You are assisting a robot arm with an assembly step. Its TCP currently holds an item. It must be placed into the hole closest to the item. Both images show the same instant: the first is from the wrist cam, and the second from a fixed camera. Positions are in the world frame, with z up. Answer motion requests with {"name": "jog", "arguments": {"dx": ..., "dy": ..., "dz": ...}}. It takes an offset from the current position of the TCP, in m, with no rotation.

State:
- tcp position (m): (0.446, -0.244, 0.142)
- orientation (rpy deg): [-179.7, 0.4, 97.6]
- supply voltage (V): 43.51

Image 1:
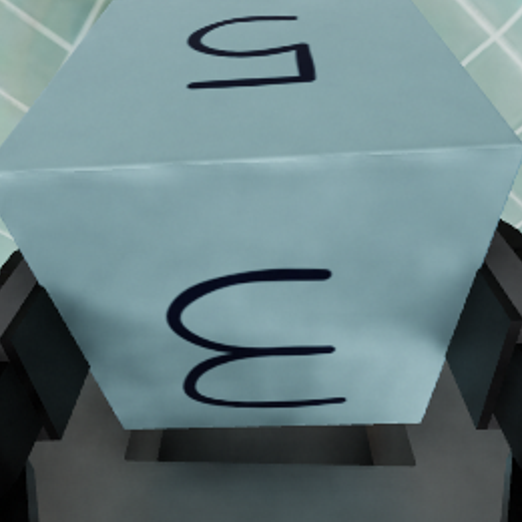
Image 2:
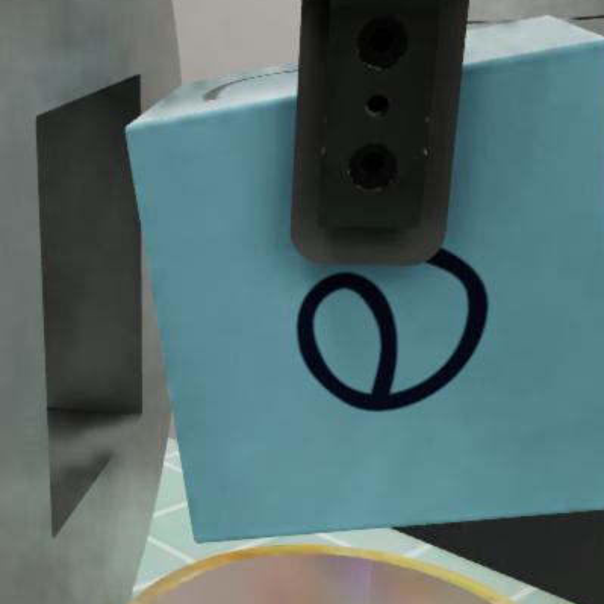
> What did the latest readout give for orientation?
[-179.7, 0.4, 97.6]
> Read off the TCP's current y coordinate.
-0.244
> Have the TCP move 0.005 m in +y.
{"name": "jog", "arguments": {"dx": 0.000, "dy": 0.005, "dz": 0.000}}
